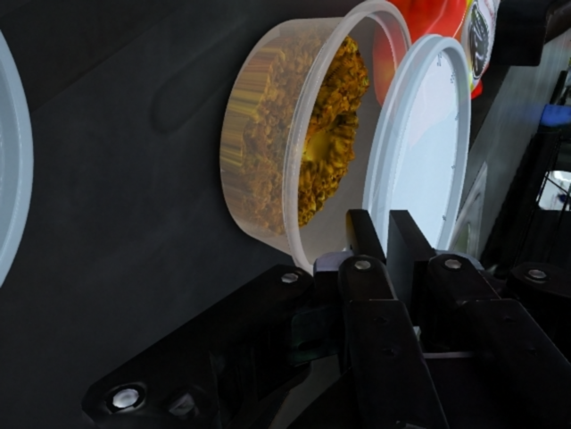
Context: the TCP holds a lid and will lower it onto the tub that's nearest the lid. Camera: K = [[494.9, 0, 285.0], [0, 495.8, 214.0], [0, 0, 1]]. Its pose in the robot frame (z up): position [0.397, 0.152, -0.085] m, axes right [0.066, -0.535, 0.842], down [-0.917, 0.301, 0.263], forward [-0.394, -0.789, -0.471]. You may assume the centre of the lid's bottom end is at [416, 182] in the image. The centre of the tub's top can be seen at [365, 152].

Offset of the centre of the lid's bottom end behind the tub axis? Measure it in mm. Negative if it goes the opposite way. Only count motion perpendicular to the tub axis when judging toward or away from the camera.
13.8
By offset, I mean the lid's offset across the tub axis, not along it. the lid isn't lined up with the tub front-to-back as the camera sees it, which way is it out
back, away from the camera
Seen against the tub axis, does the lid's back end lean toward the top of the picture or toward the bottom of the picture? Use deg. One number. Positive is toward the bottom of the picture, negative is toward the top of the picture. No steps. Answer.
-5
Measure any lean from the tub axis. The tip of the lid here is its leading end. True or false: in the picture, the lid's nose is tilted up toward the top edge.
False
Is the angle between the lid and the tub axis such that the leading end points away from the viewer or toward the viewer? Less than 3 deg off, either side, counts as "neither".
neither
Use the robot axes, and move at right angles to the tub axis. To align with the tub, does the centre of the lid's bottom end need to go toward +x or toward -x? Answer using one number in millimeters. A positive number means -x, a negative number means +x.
-11.4
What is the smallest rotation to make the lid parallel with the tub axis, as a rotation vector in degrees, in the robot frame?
[-1, -5, 0]
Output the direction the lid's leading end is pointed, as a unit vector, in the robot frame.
[-0.09, 0.01, -1.00]
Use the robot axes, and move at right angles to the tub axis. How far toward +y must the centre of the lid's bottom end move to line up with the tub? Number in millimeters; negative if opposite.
10.8
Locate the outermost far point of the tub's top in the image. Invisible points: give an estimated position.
[404, 163]
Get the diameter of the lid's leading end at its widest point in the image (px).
290
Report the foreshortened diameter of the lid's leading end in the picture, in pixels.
82
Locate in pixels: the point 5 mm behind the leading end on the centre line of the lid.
[428, 184]
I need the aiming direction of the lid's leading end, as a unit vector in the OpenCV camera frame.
[-0.85, -0.18, 0.49]
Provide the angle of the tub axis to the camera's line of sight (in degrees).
69
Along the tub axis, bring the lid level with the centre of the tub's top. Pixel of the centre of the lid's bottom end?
[371, 171]
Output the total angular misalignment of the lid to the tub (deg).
5
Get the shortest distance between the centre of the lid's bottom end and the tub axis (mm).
15.7
